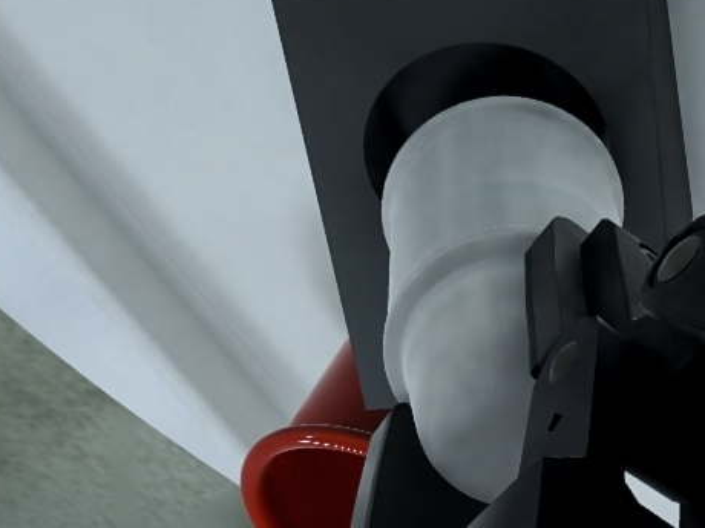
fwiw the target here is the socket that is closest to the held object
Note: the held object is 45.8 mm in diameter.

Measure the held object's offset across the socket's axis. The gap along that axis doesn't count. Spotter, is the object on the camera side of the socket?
No
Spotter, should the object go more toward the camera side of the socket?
Yes
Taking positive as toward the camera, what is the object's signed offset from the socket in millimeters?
-8 mm
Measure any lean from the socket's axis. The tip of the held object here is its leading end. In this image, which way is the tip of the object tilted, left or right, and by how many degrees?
Left, 5 degrees
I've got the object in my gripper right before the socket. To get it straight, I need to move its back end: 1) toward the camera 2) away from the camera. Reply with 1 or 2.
2
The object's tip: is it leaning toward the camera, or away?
away
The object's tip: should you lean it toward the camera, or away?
toward
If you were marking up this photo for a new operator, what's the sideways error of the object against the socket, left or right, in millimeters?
Right, 5 mm
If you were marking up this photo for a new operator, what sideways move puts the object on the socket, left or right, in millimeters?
Left, 5 mm
